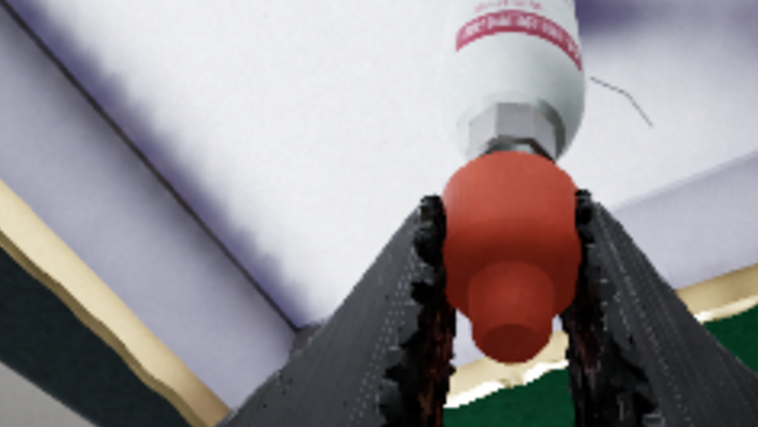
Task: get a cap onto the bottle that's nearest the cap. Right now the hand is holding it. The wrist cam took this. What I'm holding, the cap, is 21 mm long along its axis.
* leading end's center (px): (510,207)
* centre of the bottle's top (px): (510,173)
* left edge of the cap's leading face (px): (438,207)
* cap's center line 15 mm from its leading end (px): (511,298)
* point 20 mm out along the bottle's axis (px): (511,273)
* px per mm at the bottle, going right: 6.6
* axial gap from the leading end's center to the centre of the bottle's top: 13.4 mm
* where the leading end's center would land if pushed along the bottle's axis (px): (509,145)

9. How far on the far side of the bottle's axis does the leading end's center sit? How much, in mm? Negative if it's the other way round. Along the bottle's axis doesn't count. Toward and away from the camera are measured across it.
-5.2

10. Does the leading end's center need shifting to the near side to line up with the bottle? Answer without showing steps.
no
